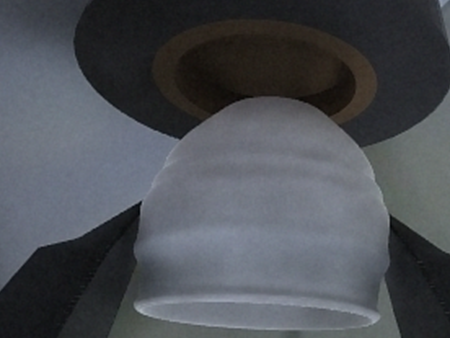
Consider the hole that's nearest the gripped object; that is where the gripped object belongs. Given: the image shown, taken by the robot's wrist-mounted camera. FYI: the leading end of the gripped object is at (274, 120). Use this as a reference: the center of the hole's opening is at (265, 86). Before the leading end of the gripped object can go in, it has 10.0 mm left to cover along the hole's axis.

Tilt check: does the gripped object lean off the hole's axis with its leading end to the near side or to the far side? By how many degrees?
0 degrees
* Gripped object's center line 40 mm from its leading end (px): (260, 290)
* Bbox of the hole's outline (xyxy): [174, 34, 356, 126]
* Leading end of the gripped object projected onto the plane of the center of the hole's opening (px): (277, 89)
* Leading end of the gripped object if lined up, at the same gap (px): (261, 118)
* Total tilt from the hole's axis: 1 degree
